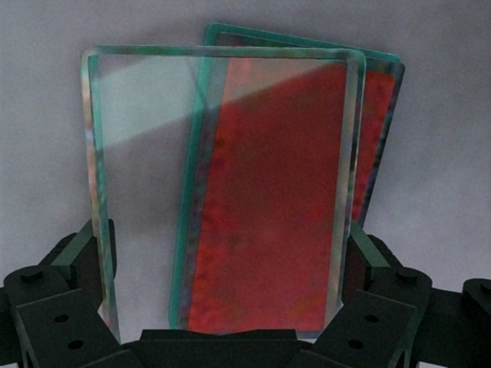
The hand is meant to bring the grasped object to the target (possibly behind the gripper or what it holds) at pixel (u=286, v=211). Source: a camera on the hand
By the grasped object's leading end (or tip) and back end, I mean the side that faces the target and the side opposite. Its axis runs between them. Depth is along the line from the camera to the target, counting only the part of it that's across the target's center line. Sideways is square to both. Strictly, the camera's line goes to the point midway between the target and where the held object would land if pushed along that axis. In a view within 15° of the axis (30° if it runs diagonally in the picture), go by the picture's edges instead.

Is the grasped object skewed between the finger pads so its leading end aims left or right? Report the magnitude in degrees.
0°
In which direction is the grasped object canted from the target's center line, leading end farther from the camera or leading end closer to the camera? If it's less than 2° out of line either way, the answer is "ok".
Farther
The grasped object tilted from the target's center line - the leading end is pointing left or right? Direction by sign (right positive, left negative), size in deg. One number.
10
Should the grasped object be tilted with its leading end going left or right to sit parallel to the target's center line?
Left
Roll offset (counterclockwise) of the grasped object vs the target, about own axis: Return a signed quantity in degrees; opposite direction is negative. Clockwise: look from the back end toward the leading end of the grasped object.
9
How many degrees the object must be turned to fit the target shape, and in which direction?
9° clockwise
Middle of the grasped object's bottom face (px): (222, 250)
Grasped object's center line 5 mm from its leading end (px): (222, 257)
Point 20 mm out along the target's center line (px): (306, 235)
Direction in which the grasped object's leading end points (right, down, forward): [-0.04, -0.32, 0.95]
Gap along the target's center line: 20 mm
